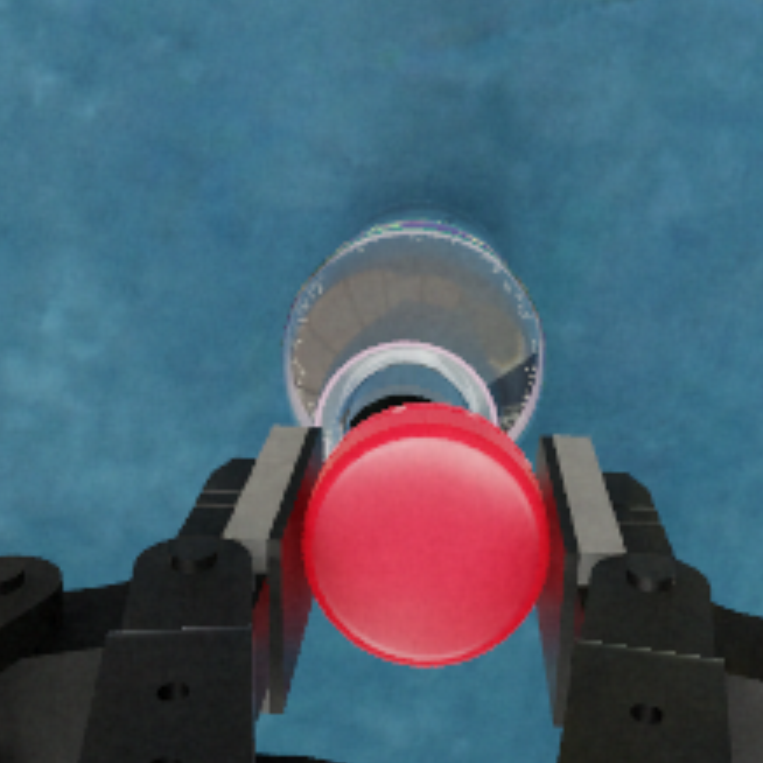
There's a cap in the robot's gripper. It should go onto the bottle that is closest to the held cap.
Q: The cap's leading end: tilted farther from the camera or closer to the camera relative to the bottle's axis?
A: Farther
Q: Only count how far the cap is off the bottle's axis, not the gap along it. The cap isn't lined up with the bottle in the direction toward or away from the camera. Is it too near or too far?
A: Too near
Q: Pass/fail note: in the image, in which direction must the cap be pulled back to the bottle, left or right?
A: Left
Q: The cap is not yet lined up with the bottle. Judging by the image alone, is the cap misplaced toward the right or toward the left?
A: Toward the right
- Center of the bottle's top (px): (404, 457)
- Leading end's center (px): (426, 516)
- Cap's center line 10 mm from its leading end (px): (426, 535)
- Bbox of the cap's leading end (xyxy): [312, 403, 541, 628]
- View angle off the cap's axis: 13 degrees
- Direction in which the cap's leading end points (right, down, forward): [0.03, -0.06, 1.00]
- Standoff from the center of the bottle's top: 37 mm
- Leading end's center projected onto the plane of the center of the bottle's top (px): (429, 442)
